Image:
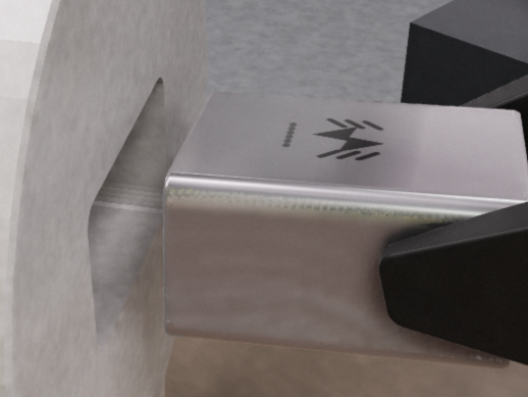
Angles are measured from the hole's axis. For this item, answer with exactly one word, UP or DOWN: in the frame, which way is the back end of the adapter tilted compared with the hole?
UP
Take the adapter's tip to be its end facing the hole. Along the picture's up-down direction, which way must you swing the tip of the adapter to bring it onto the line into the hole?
Upward
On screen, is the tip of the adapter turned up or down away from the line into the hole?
down
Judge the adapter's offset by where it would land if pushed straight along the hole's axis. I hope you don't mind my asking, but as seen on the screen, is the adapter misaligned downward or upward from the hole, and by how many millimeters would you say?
Upward, 2 mm
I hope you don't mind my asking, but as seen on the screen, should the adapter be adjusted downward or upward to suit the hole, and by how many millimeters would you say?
Downward, 2 mm
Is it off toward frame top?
Yes
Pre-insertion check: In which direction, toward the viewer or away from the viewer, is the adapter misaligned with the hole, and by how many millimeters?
Toward the viewer, 3 mm
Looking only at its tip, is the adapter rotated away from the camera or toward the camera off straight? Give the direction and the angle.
Toward the camera, 2°
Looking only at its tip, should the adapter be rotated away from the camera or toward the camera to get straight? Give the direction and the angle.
Away from the camera, 2°
